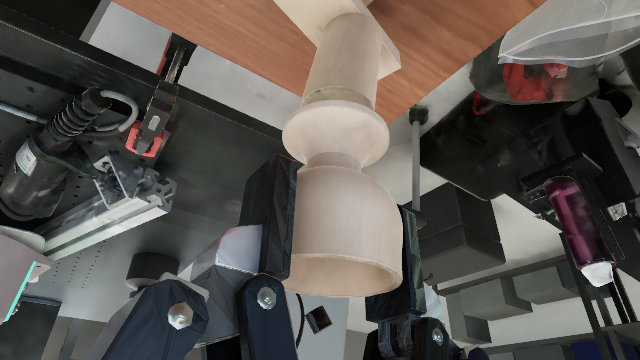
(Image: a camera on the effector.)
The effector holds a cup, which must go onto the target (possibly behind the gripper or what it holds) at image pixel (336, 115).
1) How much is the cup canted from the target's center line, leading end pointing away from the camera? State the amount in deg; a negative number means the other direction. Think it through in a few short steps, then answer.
If it were straight, the cup would be seen about 50° from end-on
It's seen about 53° from end-on
Its tail end leans 53 - 50 = 3° farther from the camera, so its leading end points closer to the camera
Answer: -3
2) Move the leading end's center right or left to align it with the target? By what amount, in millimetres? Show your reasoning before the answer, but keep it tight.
Leading end at (335, 134), target at (336, 115)
Gap along the axis ≈ 12.1 mm
Pushed straight on, it lands at (335, 111)
Its miss has a component of 0.3 px left
Scale that way ≈ 2.43 px/mm
Offset = 0.3 / 2.43 = 0.1 mm
Answer: Right, 0.1 mm
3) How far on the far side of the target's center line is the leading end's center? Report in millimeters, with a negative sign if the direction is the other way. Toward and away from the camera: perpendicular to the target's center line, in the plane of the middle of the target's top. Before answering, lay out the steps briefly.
Leading end at (335, 134), target at (336, 115)
Gap along the axis ≈ 12.1 mm
Pushed straight on, it lands at (335, 111)
Its miss has a component of 3.8 px closer to the camera
Scale that way ≈ 1.69 px/mm
Offset = 3.8 / 1.69 = 2.2 mm
Answer: -2.2
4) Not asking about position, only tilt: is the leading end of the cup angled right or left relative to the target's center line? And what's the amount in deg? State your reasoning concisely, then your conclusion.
Leading end at (335, 134)
50 mm back along its center line: (329, 257)
If it were straight, that would be at (334, 254)
The difference has a component of 5.7 px left
At about 3.1 px/mm, that's 5.7 / 3.1 = 1.8 mm
Its tail end leans asin(1.8 / 50) = 2° that way, so its leading end points right
Answer: Right, 2 degrees
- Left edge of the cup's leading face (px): (283, 132)
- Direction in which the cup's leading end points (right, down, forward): [0.06, -0.86, 0.50]
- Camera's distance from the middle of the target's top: 16.0 cm
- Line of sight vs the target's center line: 47 degrees
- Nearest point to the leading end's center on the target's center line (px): (336, 137)
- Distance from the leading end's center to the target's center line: 2.2 mm
